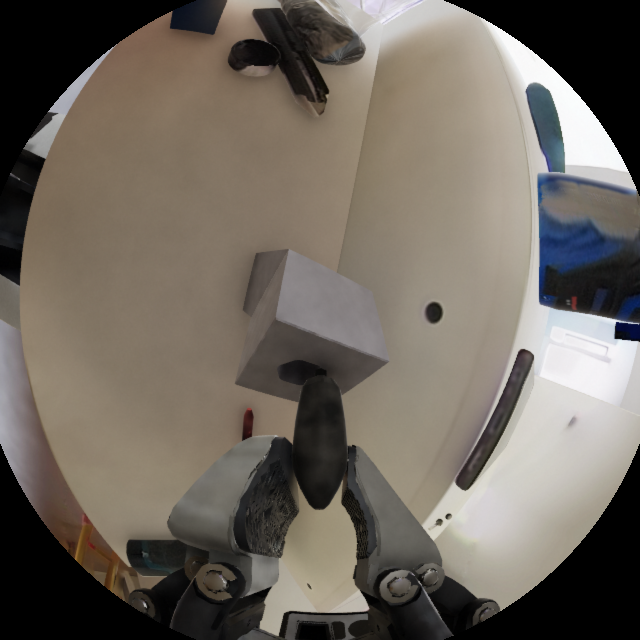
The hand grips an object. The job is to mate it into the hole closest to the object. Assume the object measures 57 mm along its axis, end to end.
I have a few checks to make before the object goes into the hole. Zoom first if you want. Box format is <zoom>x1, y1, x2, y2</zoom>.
<zoom>190, 330, 410, 550</zoom>
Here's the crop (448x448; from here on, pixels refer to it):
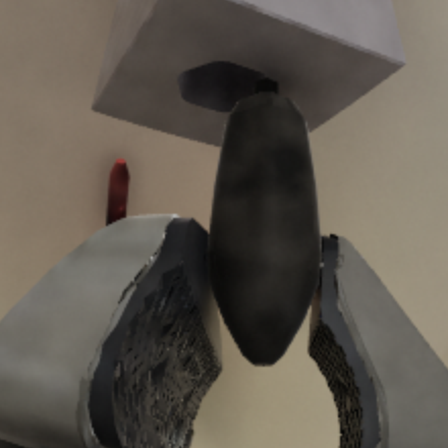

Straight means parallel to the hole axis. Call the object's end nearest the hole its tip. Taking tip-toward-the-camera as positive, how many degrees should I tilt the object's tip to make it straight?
10 degrees

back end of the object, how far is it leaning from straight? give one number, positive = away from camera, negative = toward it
-10°

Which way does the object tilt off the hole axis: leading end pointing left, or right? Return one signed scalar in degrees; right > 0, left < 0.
2

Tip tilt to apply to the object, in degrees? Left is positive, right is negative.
+2°

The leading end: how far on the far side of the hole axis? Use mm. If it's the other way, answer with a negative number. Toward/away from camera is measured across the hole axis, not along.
-3

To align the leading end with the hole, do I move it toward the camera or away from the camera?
away

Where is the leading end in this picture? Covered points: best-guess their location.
x=266, y=86

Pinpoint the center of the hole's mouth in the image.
x=223, y=89

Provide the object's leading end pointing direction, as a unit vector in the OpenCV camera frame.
[0.01, -0.57, 0.82]

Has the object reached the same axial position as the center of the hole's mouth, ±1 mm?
yes

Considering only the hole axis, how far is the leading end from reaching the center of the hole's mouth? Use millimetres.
1 mm

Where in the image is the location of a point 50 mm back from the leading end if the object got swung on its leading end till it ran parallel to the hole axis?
x=269, y=330

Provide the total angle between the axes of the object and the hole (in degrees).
10°
